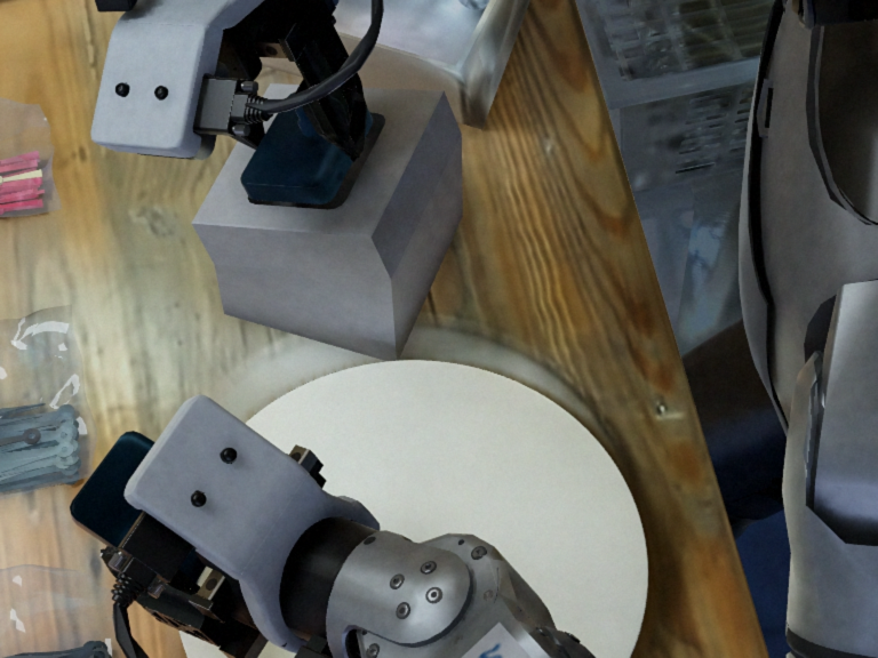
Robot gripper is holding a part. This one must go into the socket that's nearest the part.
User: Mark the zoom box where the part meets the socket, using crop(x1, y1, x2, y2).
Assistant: crop(190, 40, 430, 280)
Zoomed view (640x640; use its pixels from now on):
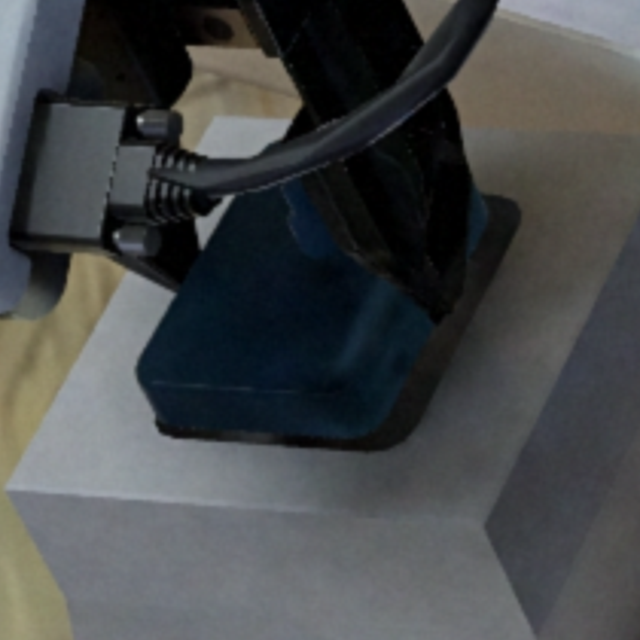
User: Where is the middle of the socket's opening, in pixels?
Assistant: (343,308)
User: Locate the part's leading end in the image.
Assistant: (327,305)
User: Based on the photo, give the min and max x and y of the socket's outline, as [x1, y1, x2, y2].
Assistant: [161, 173, 518, 450]
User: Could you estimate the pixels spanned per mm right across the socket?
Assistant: 5.8
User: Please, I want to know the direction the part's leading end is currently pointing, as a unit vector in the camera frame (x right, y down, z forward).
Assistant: [0.32, 0.63, 0.71]
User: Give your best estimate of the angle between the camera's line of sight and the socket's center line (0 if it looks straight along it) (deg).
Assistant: 50.5
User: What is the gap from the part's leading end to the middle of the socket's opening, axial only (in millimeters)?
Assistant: 2.6
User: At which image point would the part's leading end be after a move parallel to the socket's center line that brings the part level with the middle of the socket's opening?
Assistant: (332,316)
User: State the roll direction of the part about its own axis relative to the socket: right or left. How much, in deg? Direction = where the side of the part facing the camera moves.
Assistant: 0.9 degrees left
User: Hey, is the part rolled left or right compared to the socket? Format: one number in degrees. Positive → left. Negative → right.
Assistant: +0.9
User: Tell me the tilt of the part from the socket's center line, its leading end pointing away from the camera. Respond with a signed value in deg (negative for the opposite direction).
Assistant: 0.0
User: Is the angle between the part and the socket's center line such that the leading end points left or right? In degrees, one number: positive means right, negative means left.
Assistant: +1.5
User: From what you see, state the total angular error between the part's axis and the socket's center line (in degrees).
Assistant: 1.5
